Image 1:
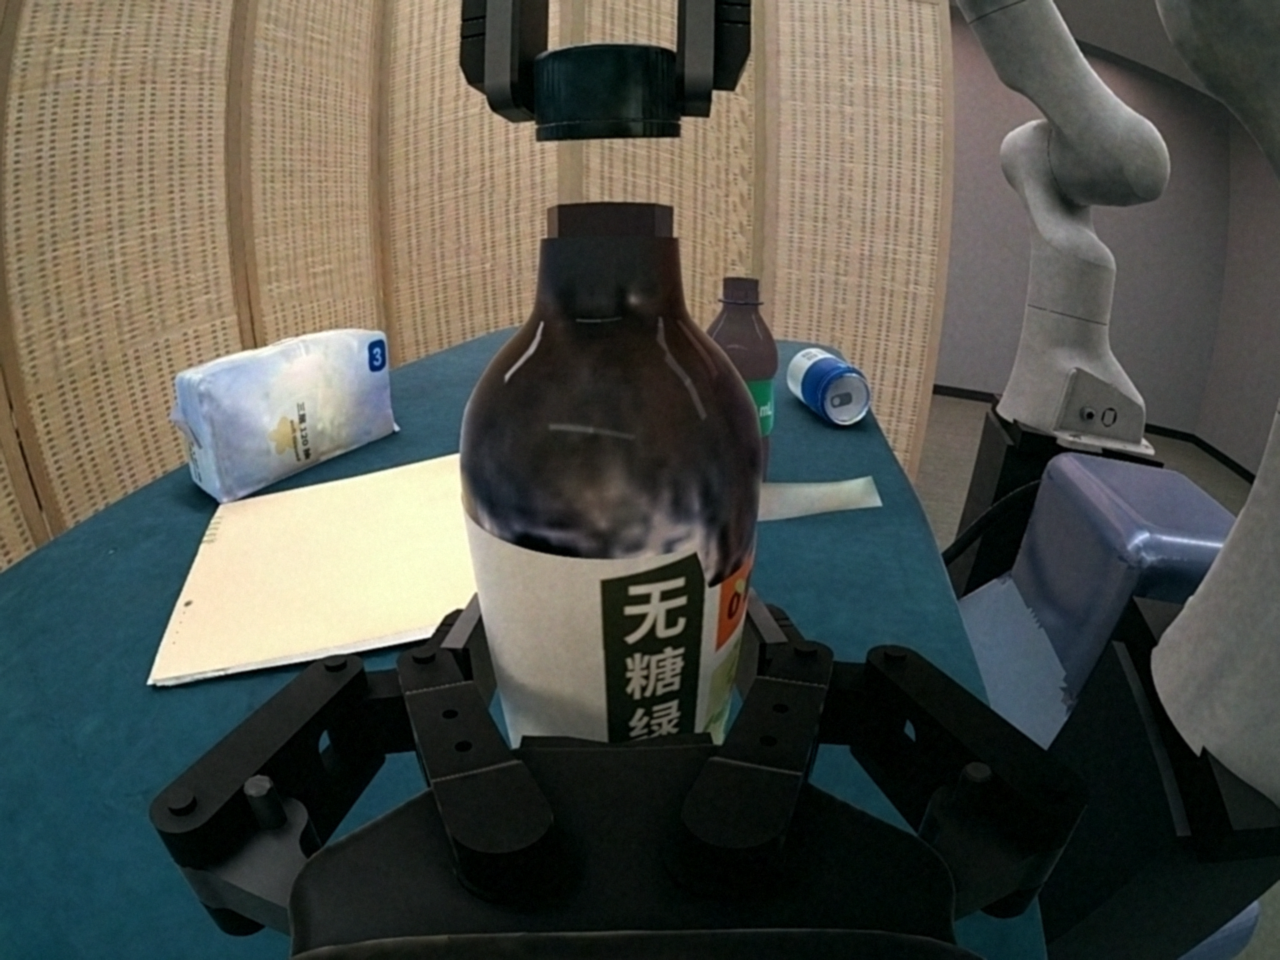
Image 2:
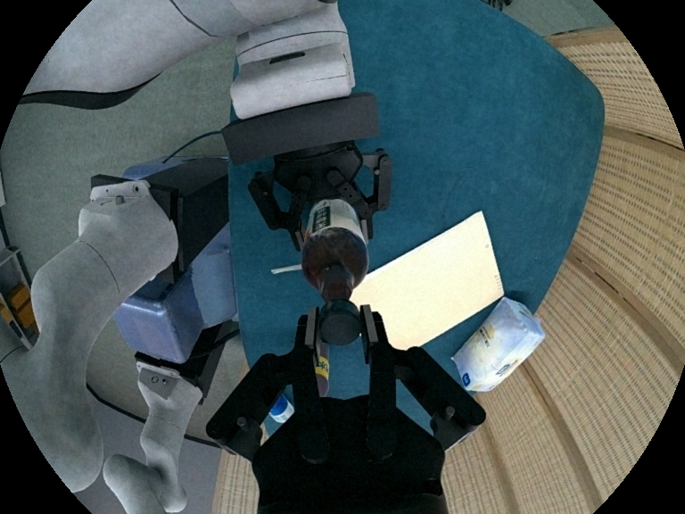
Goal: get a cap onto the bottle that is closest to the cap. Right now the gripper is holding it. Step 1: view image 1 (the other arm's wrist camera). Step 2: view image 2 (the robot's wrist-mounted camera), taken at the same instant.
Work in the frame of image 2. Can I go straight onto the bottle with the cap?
No. Tilt the cap's rear end 10° farther from the camera, pivoting on its leading end. Move the cap 2 mm left and 8 mm closer to the camera. Then slide it straight on.
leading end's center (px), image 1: (608, 138)
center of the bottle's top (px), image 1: (610, 205)
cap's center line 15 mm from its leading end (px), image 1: (606, 70)
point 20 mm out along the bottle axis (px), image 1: (611, 108)
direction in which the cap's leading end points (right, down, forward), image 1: [0.01, 0.82, 0.57]
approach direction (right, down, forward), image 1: [-0.01, 0.91, 0.41]
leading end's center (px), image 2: (339, 315)
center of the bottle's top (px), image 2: (336, 294)
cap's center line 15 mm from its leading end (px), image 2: (340, 326)
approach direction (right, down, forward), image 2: [-0.05, -0.48, 0.87]
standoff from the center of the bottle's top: 15 mm
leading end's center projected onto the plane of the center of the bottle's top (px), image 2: (338, 302)
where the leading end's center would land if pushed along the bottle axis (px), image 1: (607, 208)
